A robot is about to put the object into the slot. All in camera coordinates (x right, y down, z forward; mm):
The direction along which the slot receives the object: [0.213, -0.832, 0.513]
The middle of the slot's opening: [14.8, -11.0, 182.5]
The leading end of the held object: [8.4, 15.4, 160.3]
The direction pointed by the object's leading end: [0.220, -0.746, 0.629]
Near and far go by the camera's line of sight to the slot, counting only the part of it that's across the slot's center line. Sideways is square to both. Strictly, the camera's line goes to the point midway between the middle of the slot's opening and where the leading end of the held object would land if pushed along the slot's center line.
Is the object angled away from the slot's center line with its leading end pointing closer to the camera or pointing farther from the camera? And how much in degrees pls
farther, 8.3°
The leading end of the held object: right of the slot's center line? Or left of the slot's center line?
right
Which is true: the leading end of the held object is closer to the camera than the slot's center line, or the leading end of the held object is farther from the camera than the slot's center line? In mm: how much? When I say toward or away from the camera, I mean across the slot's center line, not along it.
closer, 5 mm
